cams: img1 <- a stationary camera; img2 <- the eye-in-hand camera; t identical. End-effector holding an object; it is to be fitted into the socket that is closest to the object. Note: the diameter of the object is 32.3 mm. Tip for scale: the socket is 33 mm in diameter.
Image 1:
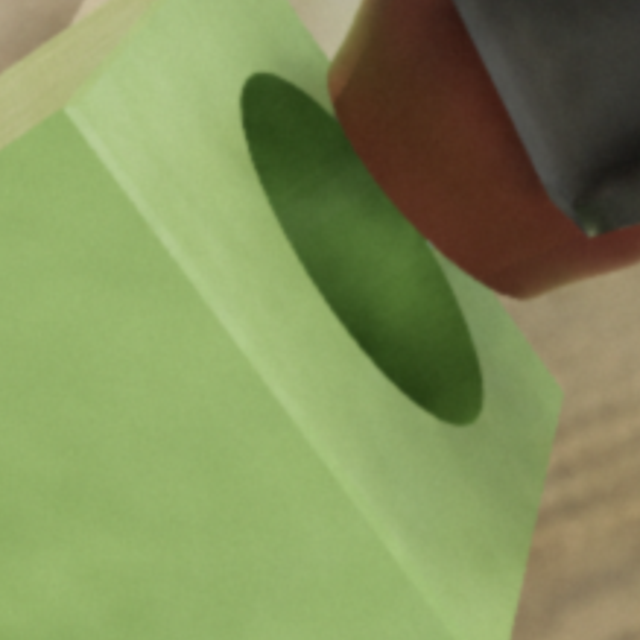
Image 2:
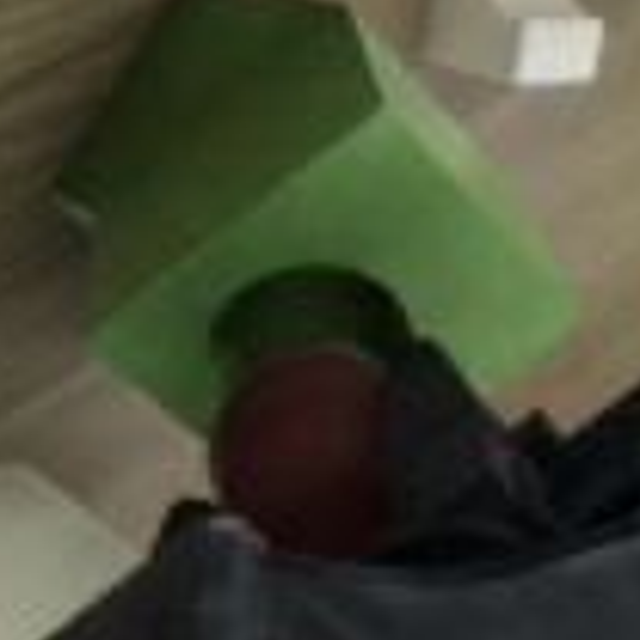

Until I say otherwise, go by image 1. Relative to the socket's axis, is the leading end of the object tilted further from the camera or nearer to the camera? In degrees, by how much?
Further, 3.9°
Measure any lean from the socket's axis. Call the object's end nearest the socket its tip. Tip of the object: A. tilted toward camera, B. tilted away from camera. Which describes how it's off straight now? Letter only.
B
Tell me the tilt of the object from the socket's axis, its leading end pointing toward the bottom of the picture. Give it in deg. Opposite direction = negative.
+8.2
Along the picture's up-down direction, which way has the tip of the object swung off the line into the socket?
Downward
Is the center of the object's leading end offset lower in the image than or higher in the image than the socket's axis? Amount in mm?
Higher, 1.7 mm
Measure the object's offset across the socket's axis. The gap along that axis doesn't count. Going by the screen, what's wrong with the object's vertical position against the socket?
It's high
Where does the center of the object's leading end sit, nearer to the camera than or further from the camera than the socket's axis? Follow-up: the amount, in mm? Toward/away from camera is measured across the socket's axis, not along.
Further, 3.6 mm
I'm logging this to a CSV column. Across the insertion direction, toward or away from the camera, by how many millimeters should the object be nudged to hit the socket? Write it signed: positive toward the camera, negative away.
3.6
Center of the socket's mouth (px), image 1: (365, 248)
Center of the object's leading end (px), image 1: (438, 176)
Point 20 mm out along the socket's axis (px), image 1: (571, 116)
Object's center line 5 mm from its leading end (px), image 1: (483, 137)
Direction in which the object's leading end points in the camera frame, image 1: [-0.72, 0.59, 0.37]
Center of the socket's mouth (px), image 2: (309, 352)
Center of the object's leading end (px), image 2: (299, 398)
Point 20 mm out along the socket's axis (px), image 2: (323, 433)
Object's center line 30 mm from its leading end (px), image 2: (347, 546)
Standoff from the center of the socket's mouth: 7.3 mm
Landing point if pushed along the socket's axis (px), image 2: (295, 370)
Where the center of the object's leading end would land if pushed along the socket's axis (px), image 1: (365, 223)
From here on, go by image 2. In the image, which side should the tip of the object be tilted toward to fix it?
Right
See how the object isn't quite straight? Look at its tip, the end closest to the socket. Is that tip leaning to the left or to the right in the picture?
Left
